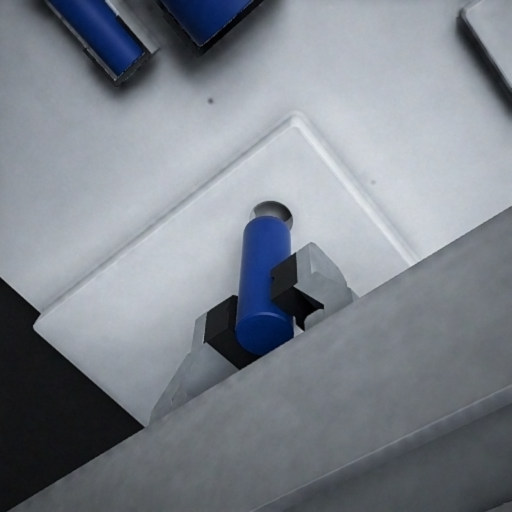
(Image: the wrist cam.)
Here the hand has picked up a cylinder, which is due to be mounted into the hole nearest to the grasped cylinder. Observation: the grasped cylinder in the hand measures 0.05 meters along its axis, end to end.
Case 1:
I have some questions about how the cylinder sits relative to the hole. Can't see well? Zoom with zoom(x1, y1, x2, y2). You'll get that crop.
zoom(120, 120, 410, 410)
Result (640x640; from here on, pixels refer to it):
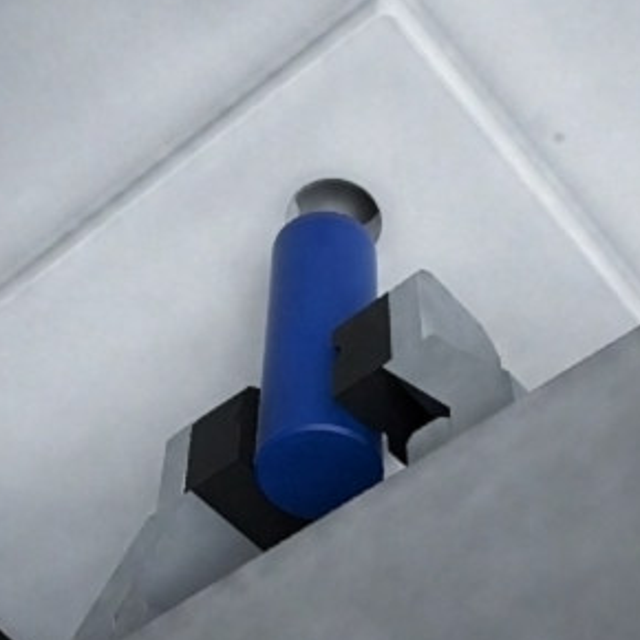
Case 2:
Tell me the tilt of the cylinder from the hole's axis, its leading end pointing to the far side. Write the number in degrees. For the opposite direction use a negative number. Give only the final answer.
-6
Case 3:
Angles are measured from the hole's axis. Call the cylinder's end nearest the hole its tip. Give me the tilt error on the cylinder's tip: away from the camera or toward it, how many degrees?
Toward the camera, 6°
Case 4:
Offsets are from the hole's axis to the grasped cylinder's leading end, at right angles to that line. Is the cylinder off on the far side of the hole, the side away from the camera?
No
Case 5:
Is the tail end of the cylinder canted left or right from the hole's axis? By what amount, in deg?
Right, 5°
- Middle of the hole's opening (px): x=333, y=223
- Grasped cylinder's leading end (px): x=324, y=253
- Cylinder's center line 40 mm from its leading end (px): x=320, y=424
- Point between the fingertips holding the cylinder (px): x=328, y=378
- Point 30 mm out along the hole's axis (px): x=318, y=306
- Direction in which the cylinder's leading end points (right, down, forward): [0.03, -0.59, 0.81]
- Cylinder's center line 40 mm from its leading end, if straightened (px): x=299, y=393
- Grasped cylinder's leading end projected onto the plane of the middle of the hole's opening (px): x=337, y=182
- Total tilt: 8°
